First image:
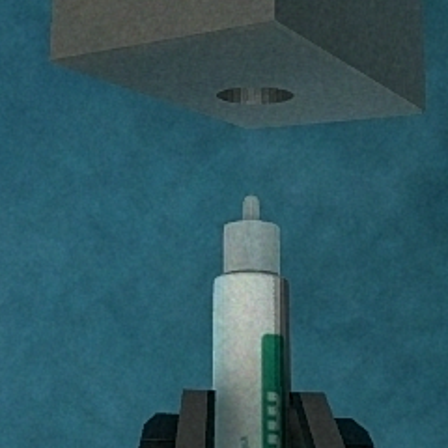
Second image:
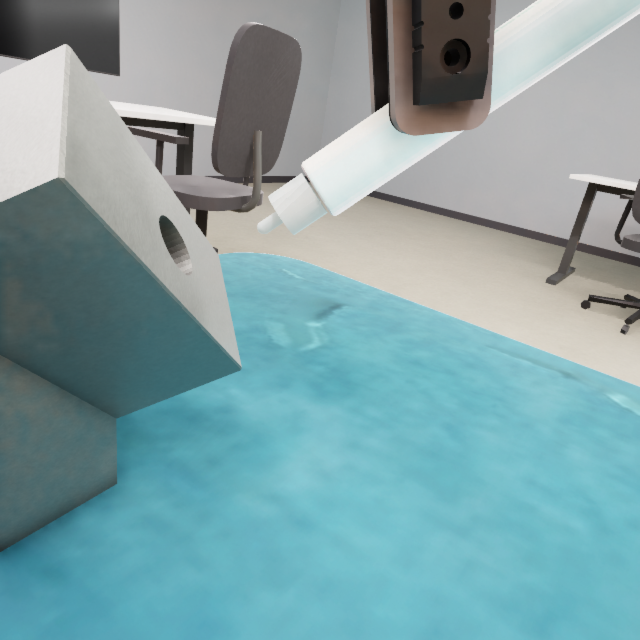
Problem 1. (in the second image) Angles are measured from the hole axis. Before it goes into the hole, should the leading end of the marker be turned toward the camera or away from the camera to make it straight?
toward
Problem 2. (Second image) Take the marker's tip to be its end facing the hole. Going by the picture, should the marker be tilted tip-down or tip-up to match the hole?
tip-up
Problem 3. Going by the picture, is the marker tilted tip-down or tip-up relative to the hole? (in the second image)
tip-down
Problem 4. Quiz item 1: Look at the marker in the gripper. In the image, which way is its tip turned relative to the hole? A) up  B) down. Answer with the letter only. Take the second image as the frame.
B
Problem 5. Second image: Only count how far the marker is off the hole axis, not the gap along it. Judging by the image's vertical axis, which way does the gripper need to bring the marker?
Up
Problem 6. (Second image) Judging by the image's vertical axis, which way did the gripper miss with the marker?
Down
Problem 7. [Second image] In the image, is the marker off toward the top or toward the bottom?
Bottom
